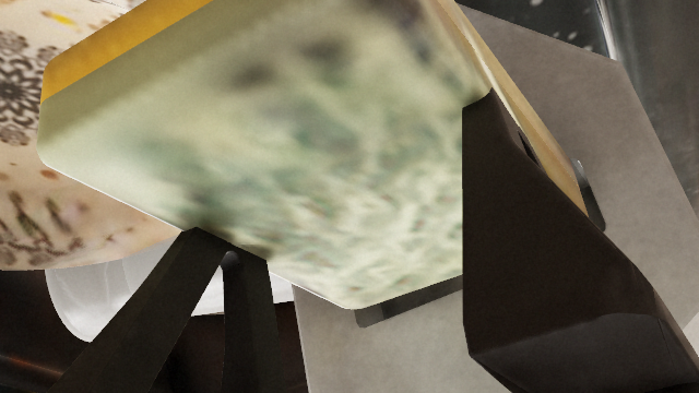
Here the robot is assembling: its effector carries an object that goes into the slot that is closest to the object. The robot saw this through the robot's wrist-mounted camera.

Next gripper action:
Turn the object 4° counterclockwise, as seen from its rear end. Then push it straight in.

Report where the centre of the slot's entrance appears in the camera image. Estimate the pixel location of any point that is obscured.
[463, 246]

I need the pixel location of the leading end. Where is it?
[458, 242]

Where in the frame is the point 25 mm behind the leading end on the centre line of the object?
[417, 210]

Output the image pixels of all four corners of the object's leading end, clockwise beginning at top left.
[349, 249], [567, 165], [588, 233], [357, 312]

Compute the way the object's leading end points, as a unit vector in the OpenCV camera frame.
[0.52, 0.37, 0.77]

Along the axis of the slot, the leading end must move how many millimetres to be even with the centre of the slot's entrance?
5 mm

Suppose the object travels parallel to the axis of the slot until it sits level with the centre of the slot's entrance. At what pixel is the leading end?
[465, 247]

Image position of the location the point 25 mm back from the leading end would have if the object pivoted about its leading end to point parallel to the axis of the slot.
[418, 210]
